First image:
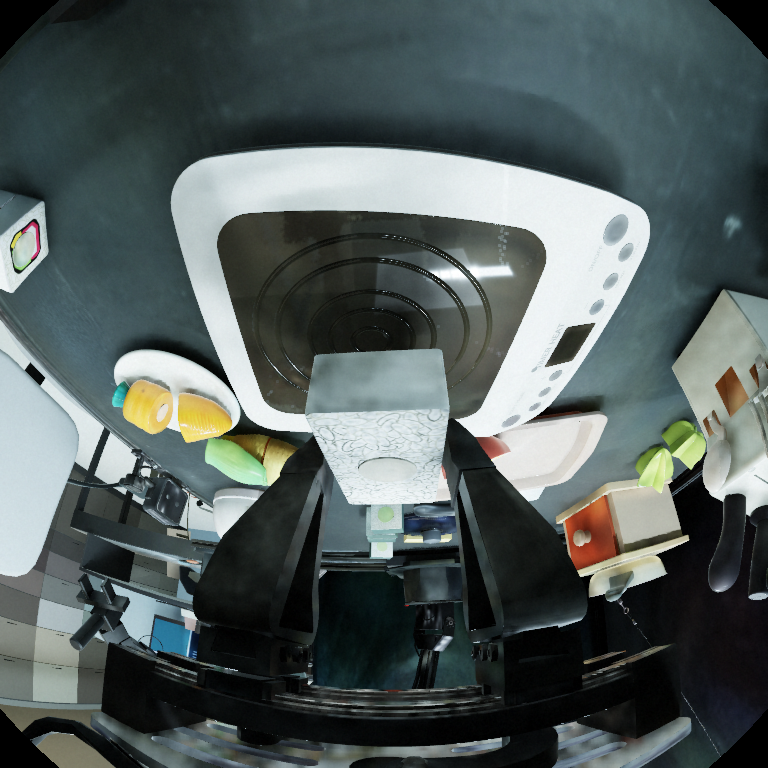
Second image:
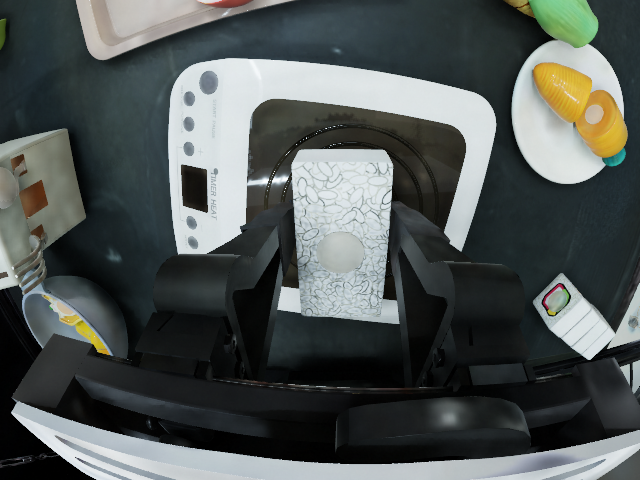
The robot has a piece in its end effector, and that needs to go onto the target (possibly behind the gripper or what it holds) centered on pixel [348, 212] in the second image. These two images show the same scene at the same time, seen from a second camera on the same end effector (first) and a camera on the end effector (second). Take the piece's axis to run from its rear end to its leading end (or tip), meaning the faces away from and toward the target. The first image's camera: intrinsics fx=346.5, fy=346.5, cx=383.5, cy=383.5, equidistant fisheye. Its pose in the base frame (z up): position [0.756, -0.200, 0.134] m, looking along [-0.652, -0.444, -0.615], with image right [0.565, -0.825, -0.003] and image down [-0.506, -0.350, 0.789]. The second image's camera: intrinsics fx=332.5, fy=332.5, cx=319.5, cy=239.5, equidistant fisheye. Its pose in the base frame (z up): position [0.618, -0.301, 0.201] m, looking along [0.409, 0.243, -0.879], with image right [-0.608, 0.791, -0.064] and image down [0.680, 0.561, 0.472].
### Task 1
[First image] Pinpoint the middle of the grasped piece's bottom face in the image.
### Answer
(386, 418)
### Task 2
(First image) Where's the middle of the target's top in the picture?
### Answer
(376, 342)
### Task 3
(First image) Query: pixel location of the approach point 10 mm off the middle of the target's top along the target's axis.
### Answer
(375, 361)
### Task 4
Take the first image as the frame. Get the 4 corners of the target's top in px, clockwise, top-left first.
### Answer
(154, 168), (614, 193), (489, 438), (250, 429)
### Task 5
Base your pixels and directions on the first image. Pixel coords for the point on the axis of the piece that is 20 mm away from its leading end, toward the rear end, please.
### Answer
(385, 469)
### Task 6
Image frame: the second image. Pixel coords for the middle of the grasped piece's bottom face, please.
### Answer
(342, 226)
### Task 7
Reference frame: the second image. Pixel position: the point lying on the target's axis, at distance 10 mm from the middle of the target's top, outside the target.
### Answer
(348, 220)
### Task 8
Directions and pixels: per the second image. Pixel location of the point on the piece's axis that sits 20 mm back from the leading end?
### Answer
(342, 249)
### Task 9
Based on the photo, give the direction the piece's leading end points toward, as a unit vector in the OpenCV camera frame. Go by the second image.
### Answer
[0.06, -0.47, 0.88]
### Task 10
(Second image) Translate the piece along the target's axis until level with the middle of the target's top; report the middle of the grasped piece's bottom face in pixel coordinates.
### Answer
(342, 201)
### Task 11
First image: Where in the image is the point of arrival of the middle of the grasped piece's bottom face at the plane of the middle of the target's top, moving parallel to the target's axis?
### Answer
(386, 353)
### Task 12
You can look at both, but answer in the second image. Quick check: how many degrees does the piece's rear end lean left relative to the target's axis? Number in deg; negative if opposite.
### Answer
-0.2
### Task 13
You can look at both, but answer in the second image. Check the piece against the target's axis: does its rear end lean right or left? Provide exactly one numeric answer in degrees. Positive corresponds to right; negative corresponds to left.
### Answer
0.2
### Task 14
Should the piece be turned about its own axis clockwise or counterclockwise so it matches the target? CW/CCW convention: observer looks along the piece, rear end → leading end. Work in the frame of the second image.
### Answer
Clockwise
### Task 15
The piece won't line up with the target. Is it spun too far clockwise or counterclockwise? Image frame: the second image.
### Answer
It's spun 7.9° too far counterclockwise.
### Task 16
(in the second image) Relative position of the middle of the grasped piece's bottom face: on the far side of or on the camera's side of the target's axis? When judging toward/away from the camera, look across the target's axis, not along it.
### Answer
Camera's side
